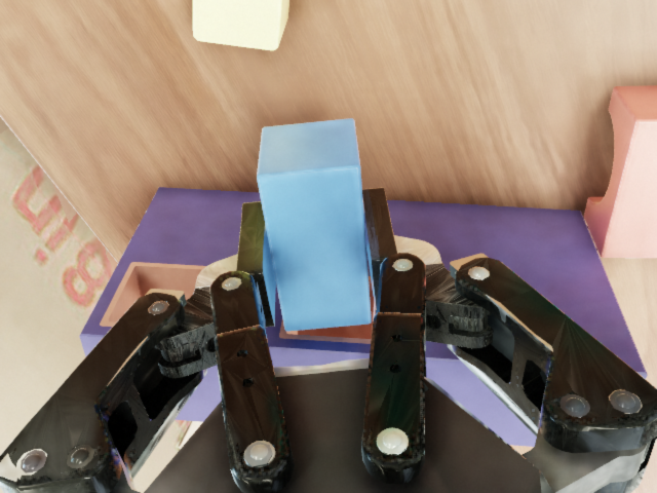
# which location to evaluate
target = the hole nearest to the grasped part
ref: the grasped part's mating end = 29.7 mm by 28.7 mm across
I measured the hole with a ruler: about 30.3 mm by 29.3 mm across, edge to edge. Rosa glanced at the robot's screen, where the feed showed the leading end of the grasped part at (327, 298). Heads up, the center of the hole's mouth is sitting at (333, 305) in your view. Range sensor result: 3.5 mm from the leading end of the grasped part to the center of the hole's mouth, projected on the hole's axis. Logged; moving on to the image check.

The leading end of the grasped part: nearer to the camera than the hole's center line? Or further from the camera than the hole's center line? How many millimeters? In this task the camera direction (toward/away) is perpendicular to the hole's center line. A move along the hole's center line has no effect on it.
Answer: nearer, 0.3 mm

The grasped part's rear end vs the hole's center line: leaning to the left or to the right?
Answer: left

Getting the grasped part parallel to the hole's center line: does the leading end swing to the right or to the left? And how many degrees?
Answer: left, 6.2°

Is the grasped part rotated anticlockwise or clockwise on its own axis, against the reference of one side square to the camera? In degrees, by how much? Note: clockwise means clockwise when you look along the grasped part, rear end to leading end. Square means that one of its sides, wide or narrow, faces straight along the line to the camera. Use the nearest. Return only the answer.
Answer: clockwise, 3.4°

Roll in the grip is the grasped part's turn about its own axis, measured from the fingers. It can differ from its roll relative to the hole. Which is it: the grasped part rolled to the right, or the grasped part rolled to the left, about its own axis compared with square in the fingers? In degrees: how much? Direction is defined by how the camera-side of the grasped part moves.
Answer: left, 1.3°

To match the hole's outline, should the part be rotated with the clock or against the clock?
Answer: with

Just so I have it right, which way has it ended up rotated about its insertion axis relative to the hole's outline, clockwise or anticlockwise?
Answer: Anticlockwise
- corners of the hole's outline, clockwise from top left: (296, 275), (376, 280), (374, 339), (285, 333)
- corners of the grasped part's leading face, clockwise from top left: (287, 274), (365, 267), (371, 325), (285, 332)
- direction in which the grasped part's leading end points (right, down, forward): [0.09, 0.79, 0.61]
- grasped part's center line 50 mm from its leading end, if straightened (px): (329, 173)
